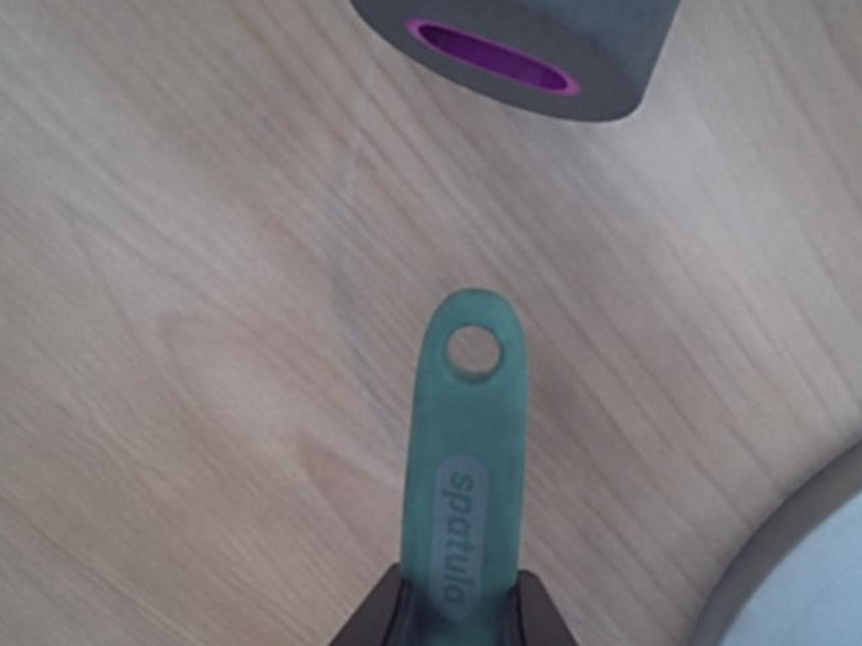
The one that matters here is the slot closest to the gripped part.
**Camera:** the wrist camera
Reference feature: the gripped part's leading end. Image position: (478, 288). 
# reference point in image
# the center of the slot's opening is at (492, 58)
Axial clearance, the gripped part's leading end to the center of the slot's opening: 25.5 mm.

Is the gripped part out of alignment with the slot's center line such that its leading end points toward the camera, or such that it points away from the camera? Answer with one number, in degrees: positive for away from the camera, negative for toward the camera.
-5
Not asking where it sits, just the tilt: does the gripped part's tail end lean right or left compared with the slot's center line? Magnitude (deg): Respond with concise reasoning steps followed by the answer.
Leading end at (478, 288)
50 mm back along its center line: (455, 619)
If it were straight, that would be at (353, 623)
The difference has a component of 98.5 px right
At about 6.88 px/mm, that's 98.5 / 6.88 = 14.3 mm
Its tail end leans asin(14.3 / 50) = 17° that way, so its leading end points left
Answer: Right, 17 deg
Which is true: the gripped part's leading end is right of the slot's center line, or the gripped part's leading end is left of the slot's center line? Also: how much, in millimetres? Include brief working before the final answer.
Leading end at (478, 288), slot at (492, 58)
Gap along the axis ≈ 25.5 mm
Pushed straight in, it lands at (547, 100)
Its miss has a component of 65.9 px right
Scale that way ≈ 8.32 px/mm
Offset = 65.9 / 8.32 = 7.9 mm
Answer: Right, 7.9 mm
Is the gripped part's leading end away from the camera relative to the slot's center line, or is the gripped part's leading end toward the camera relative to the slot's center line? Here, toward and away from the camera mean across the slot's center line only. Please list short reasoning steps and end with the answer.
Leading end at (478, 288), slot at (492, 58)
Gap along the axis ≈ 25.5 mm
Pushed straight in, it lands at (547, 100)
Its miss has a component of 18.4 px away from the camera
Scale that way ≈ 2.49 px/mm
Offset = 18.4 / 2.49 = 7.4 mm
Answer: Away
